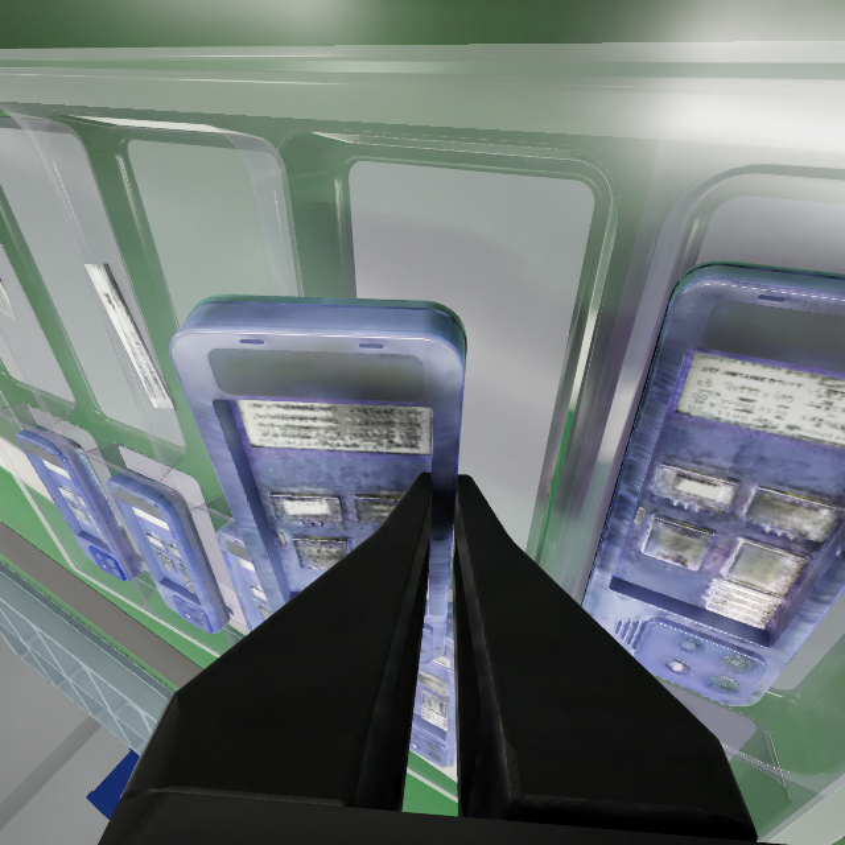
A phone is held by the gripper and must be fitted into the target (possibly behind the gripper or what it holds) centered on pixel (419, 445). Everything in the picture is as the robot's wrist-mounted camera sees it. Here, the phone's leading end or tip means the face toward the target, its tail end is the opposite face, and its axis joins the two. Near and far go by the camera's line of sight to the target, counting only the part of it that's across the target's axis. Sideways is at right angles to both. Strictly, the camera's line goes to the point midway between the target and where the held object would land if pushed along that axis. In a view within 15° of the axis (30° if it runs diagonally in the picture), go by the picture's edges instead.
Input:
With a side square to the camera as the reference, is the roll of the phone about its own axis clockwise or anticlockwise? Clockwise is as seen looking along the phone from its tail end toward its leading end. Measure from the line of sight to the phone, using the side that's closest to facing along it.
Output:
Anticlockwise
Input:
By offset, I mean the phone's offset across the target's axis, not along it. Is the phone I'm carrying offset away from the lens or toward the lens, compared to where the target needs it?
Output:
It's offset away from the lens.
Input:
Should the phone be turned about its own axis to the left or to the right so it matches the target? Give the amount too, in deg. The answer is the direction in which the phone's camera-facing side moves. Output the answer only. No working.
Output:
Left, 1 degree
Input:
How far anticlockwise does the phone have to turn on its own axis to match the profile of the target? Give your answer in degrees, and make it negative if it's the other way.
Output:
+1
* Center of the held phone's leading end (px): (366, 509)
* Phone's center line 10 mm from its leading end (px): (361, 539)
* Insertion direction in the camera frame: [0.46, -0.51, 0.73]
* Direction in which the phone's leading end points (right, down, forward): [0.06, -0.66, 0.75]
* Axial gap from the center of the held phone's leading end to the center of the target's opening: 2.25 cm
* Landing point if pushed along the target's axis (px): (405, 462)
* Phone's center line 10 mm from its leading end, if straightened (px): (346, 533)
